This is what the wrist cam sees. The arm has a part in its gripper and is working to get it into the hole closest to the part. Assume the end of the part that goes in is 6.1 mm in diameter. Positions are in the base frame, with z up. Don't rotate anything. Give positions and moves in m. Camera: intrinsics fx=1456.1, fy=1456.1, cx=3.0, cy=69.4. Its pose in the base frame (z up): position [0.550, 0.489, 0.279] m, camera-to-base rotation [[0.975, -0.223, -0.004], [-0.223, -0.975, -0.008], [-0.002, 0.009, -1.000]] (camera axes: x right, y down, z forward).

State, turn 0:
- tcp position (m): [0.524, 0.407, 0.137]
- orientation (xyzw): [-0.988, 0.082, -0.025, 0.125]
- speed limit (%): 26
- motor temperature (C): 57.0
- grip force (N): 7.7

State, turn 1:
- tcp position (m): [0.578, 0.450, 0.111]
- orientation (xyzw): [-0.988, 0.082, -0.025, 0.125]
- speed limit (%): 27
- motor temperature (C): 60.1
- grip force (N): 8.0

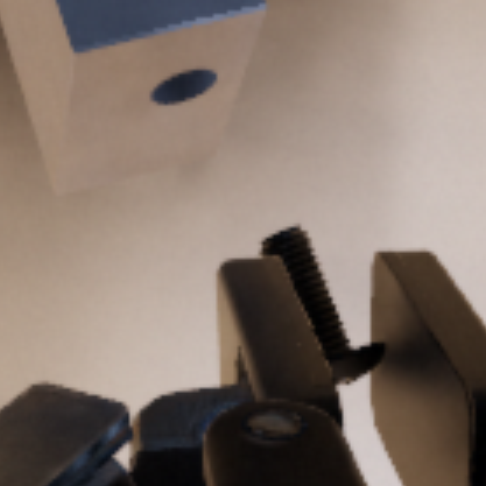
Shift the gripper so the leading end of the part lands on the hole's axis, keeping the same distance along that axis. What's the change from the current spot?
[-0.005, 0.000, 0.001]
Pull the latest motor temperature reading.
60.1 C
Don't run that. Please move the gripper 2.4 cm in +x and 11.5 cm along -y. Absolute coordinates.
[0.602, 0.335, 0.111]
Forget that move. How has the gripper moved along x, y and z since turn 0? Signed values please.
[0.054, 0.043, -0.026]
